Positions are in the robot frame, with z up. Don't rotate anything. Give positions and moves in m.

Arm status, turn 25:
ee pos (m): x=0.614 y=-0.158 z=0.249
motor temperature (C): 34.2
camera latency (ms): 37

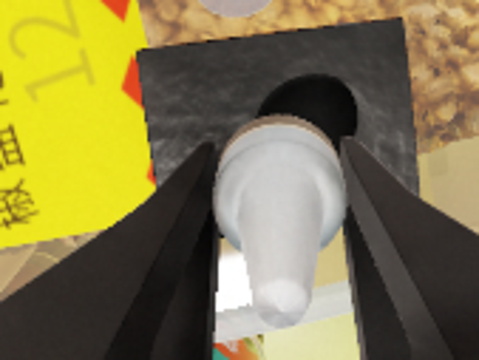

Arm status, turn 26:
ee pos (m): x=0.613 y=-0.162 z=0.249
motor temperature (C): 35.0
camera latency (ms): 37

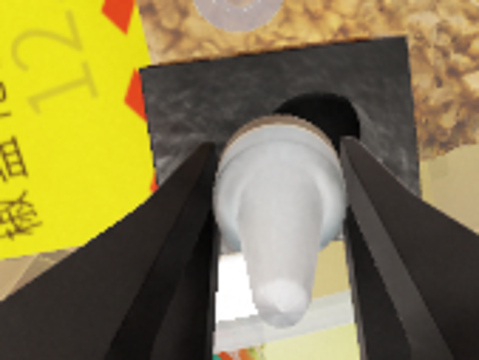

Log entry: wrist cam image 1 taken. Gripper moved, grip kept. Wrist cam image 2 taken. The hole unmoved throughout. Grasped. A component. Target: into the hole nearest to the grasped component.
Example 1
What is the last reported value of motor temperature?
35.0 C
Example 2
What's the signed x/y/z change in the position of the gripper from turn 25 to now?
x=-0.001 y=-0.004 z=0.000
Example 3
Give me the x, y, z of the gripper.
x=0.613 y=-0.162 z=0.249
